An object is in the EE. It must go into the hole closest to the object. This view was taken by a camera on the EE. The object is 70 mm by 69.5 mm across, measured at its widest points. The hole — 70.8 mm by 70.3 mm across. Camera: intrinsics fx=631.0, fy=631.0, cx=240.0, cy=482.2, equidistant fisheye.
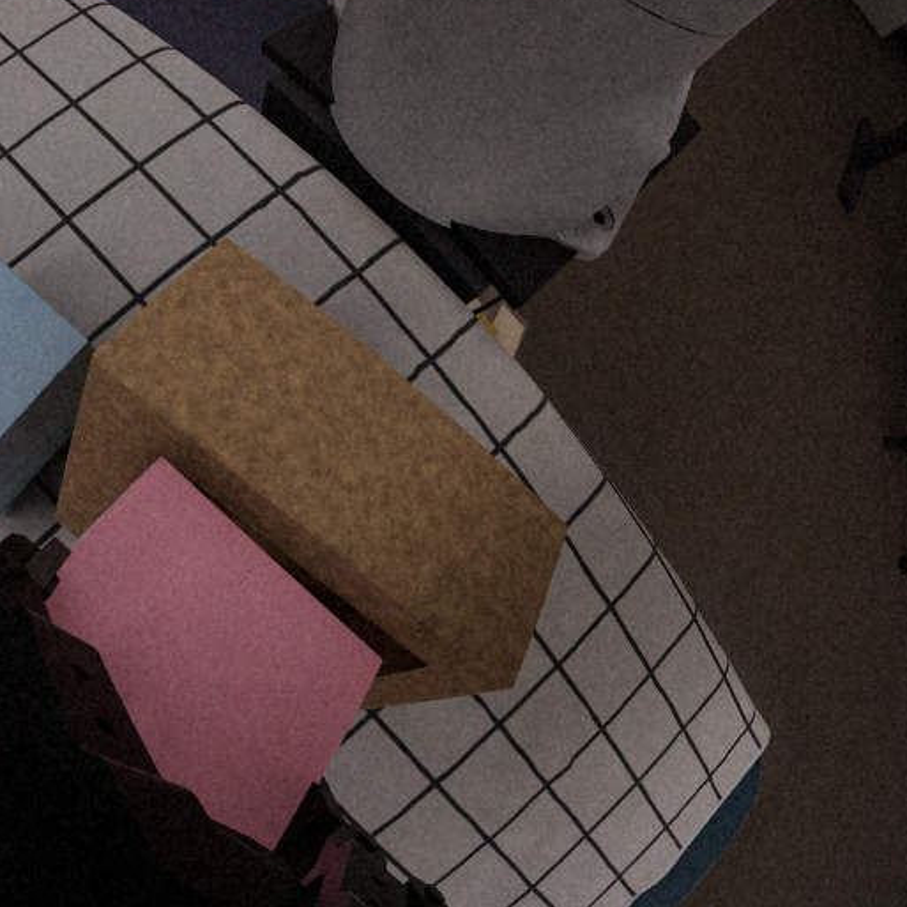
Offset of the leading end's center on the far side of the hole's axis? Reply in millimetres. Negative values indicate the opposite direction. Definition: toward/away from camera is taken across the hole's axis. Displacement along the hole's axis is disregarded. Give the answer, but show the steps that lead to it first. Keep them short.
Leading end at (210, 594), hole at (259, 608)
Gap along the axis ≈ 5.8 mm
Pushed straight in, it lands at (222, 577)
Its miss has a component of 4.9 px nearer to the camera
Scale that way ≈ 1.36 px/mm
Offset = 4.9 / 1.36 = 3.6 mm
So: -3.6
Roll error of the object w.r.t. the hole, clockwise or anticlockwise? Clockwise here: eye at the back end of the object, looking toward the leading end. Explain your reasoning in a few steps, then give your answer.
Across its leading end, its midline runs from (111, 504) to (302, 673)
Matched to the hole, that would run from (107, 510) to (311, 671)
So it's rolled about 8° clockwise
So: Clockwise
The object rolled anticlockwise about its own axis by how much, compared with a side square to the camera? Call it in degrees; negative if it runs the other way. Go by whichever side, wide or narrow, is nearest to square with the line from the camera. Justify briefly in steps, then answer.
Across its leading end, its midline runs from (111, 504) to (302, 673)
Square to the camera, that would run from (104, 517) to (318, 668)
So it's rolled about 15° clockwise
So: -15
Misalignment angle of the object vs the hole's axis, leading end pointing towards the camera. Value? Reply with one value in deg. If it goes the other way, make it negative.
-5
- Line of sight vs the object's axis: 65 deg
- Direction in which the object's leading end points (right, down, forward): [0.50, -0.65, 0.57]
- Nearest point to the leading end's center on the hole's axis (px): (248, 625)
